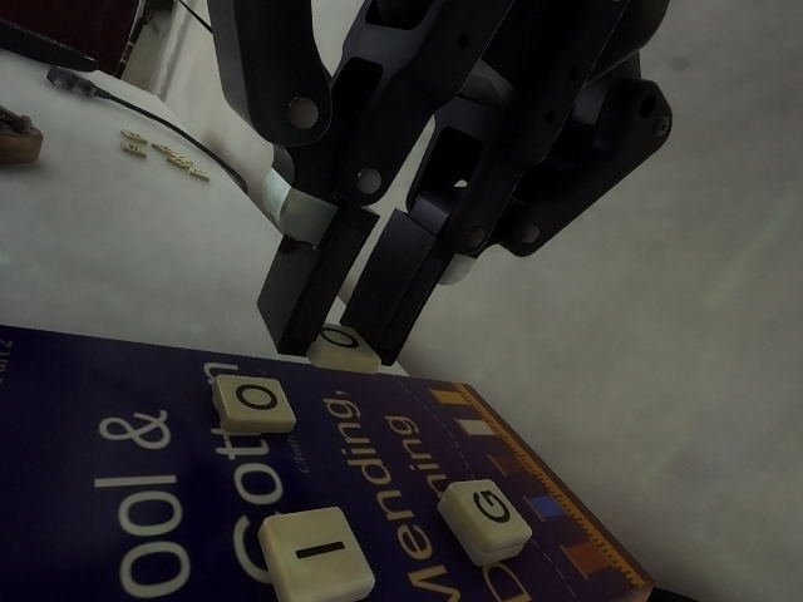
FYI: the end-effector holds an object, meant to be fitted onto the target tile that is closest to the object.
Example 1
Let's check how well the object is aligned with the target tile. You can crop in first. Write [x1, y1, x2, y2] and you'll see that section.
[170, 270, 420, 520]
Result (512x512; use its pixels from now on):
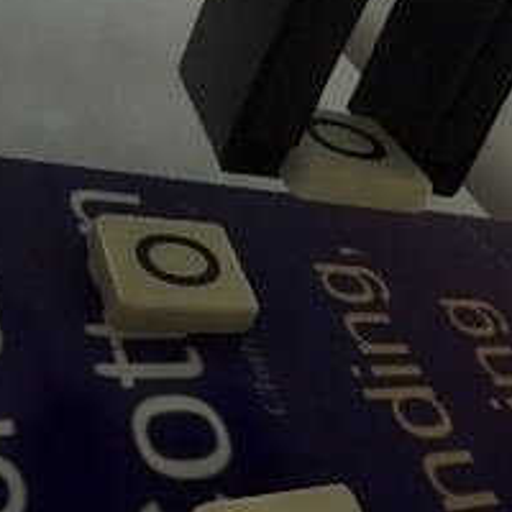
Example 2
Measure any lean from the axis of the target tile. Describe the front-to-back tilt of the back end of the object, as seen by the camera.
Leaning away from the camera
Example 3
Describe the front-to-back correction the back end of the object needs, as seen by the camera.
Leaning toward the camera
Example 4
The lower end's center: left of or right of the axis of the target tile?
right
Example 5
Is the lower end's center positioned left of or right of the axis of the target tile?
right
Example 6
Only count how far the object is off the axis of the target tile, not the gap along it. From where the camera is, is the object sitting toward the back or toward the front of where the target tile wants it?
front
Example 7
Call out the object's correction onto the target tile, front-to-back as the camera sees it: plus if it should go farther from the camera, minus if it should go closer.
+2 mm
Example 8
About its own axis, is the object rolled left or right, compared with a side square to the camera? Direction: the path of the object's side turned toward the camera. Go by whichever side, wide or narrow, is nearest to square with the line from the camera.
right
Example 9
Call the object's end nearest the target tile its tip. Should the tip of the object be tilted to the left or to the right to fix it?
The tip should be tilted to the left.
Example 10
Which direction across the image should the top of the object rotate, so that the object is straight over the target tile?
Right
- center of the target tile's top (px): [178, 259]
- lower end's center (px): [332, 168]
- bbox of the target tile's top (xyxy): [93, 208, 265, 309]
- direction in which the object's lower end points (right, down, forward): [-0.41, 0.89, 0.21]
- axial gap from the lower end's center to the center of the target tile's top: 23 mm
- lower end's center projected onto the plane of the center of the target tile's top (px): [263, 304]
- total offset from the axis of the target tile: 13 mm
